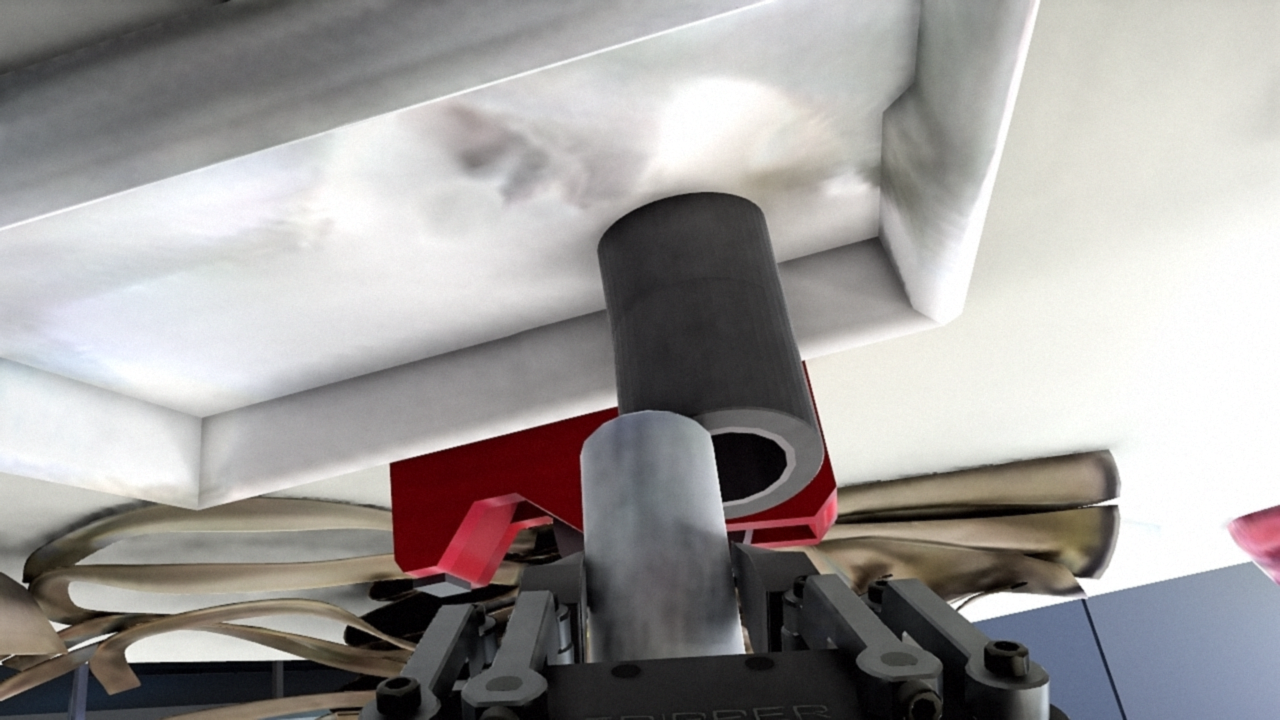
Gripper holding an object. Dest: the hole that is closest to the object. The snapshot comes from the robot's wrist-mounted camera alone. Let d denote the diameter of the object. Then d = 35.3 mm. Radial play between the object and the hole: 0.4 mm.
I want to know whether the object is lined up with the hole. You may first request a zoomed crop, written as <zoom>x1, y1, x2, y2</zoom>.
<zoom>380, 210, 890, 720</zoom>
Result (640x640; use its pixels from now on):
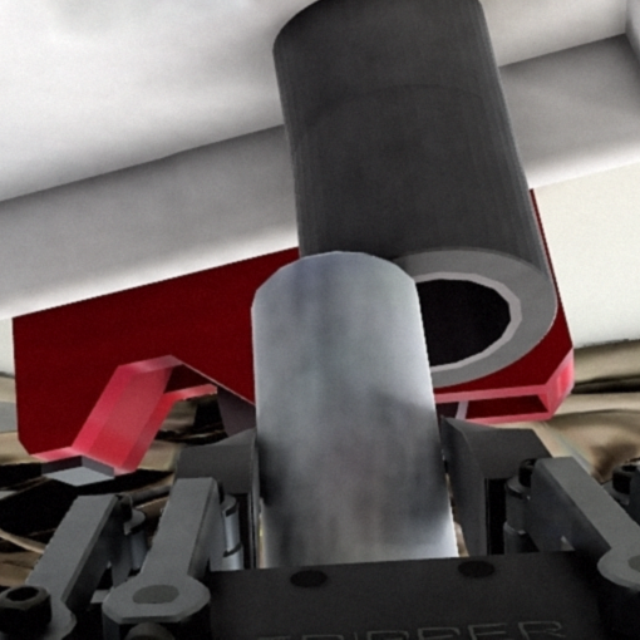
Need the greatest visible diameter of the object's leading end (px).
160
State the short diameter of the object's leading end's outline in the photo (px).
87
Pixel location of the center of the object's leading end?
(334, 294)
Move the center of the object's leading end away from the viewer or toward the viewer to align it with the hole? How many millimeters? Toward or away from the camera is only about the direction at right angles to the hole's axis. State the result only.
21 mm away
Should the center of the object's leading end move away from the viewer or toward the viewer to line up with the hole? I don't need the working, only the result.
away
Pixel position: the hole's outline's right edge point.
(511, 314)
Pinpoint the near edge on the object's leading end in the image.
(324, 248)
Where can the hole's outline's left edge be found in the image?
(352, 336)
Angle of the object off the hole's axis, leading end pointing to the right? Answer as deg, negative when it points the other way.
0.4
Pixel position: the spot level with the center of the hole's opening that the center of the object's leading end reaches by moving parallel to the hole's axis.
(333, 285)
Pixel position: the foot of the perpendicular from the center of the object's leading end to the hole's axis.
(433, 334)
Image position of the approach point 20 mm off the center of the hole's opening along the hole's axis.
(445, 402)
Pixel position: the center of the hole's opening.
(432, 325)
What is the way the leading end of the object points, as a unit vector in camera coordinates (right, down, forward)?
[-0.08, -0.78, 0.62]
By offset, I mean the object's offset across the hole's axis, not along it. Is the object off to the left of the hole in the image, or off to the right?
It's off to the left.
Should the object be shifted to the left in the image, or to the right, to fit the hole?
It should be shifted to the right.
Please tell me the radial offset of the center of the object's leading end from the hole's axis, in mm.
30
